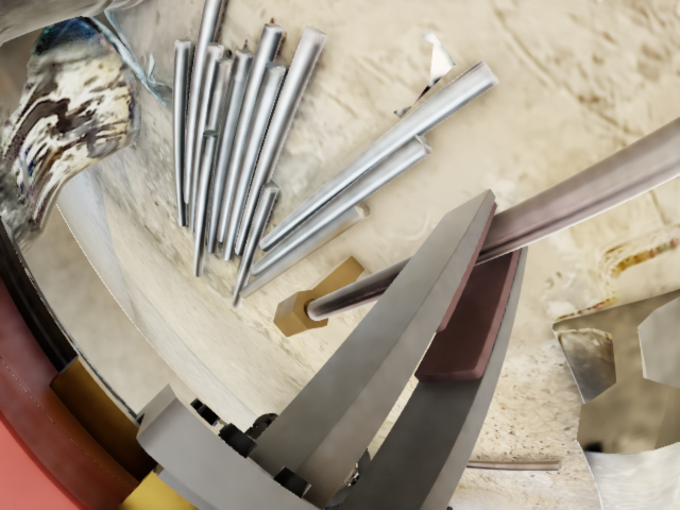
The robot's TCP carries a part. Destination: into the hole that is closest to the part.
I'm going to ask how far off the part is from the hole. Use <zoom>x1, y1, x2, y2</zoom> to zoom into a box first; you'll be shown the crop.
<zoom>300, 260, 410, 370</zoom>
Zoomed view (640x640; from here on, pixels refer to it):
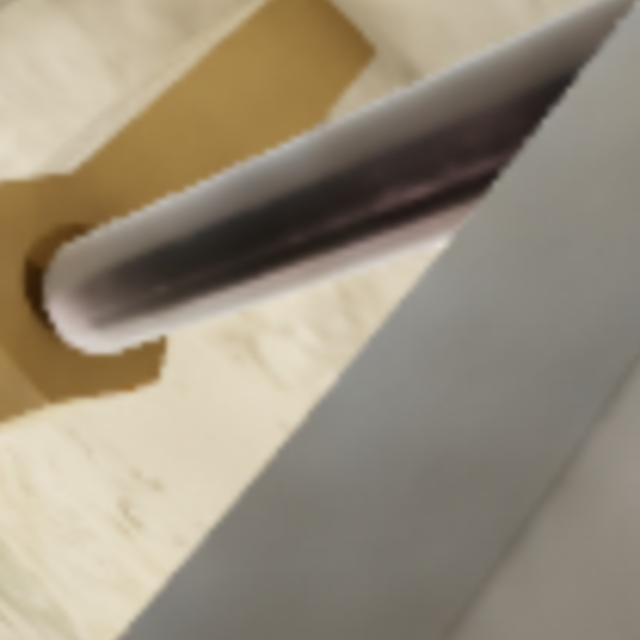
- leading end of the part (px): x=93, y=296
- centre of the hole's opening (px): x=77, y=282
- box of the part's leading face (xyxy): [40, 238, 144, 353]
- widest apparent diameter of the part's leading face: 117 px
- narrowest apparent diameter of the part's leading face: 102 px
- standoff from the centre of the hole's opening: 7.6 mm
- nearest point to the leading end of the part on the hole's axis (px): x=110, y=267
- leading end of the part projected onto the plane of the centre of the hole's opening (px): x=60, y=310
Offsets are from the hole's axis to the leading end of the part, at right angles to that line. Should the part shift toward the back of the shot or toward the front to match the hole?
Toward the back
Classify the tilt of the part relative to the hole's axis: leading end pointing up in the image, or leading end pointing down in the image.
up
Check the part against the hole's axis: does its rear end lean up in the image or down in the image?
down
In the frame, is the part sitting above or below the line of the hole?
Below
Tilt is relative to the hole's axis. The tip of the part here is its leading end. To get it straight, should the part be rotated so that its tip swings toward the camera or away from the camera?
Toward the camera
